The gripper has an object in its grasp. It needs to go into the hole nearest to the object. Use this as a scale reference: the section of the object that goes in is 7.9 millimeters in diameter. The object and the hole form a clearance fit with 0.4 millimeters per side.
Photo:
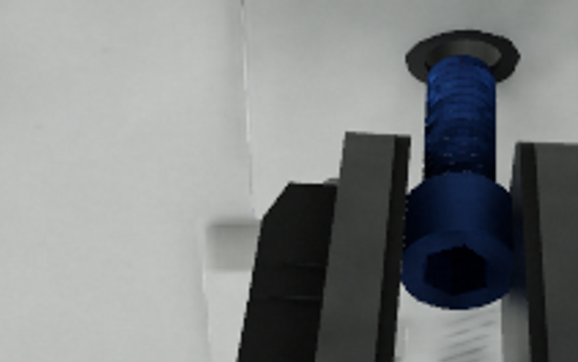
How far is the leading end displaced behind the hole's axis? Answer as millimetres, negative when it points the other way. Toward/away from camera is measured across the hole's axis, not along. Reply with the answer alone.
1.8
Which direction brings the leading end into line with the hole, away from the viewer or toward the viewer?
toward
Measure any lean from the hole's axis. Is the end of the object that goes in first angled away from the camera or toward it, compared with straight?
away
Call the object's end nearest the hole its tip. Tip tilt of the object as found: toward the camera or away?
As found, the tip is tilted 15° away from the camera.
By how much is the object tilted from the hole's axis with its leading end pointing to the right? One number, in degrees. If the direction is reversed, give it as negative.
3
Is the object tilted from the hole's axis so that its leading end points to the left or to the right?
right
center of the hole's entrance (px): (463, 61)
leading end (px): (461, 80)
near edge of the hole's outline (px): (462, 39)
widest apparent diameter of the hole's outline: 77 px
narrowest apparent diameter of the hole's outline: 41 px
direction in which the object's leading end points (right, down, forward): [-0.02, -0.59, 0.80]
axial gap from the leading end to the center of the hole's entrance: 1.5 mm
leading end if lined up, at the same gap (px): (463, 72)
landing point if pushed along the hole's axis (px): (460, 69)
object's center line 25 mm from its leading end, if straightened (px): (472, 285)
